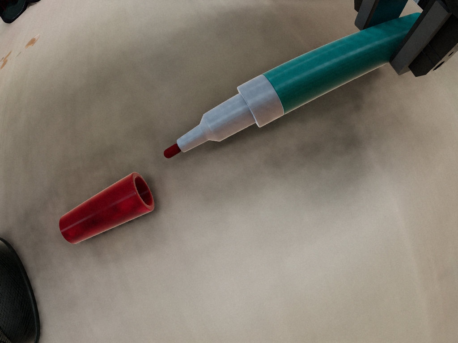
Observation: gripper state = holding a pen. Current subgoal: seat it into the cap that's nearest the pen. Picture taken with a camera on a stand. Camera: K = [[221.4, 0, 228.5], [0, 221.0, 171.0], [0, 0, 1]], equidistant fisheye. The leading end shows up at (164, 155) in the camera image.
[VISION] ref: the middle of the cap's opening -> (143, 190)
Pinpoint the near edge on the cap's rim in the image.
(139, 194)
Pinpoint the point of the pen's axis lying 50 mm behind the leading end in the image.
(287, 86)
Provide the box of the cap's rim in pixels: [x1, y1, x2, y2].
[135, 176, 151, 205]
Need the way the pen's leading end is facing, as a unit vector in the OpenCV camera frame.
[-0.87, 0.47, 0.16]
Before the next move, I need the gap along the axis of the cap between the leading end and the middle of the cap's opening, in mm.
14 mm
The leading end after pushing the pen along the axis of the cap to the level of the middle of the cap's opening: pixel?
(131, 172)
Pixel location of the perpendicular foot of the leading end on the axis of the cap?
(175, 175)
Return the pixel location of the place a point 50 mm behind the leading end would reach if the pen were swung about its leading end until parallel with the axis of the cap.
(285, 100)
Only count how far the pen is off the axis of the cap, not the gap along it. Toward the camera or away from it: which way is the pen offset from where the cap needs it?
Toward
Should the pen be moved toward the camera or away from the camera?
away from the camera
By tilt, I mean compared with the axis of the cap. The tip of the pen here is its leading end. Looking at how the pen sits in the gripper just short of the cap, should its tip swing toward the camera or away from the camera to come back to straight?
Its tip should swing 11° toward the camera.
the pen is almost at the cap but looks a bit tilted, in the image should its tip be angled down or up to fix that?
its tip should be angled up.
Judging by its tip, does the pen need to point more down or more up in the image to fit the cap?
up
